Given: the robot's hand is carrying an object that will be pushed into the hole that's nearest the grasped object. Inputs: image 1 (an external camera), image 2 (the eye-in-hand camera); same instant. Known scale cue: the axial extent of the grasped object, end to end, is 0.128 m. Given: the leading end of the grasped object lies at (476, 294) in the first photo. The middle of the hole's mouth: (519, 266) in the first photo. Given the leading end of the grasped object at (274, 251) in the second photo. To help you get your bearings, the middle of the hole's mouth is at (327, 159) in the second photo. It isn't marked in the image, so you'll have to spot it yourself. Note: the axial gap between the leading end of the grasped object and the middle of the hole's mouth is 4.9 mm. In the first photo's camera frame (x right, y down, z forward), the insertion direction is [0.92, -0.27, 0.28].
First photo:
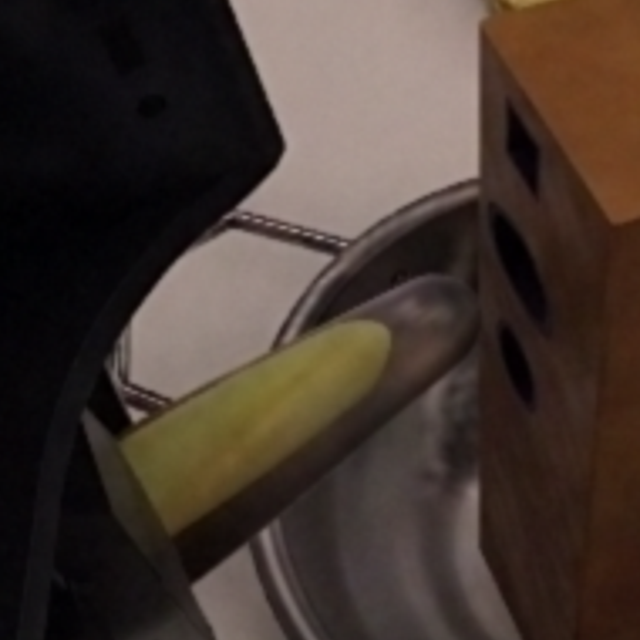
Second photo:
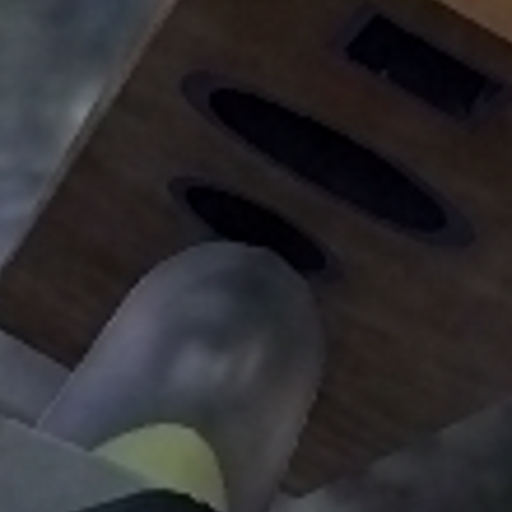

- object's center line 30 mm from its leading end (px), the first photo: (232, 449)
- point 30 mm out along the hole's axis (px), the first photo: (241, 359)
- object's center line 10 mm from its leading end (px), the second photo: (176, 420)
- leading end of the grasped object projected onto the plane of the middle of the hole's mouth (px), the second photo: (320, 170)
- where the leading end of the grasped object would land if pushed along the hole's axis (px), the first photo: (519, 279)

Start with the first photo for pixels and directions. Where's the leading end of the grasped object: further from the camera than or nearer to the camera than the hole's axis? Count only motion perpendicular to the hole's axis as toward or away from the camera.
further

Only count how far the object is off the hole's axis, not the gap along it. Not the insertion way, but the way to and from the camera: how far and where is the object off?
1.6 mm too far from the camera

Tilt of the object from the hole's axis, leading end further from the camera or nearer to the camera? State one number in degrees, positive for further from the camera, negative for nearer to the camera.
-17

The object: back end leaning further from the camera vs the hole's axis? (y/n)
yes

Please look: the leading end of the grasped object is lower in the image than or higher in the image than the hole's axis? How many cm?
lower, 0.13 cm

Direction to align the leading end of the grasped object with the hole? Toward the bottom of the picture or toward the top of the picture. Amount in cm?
up, 0.13 cm
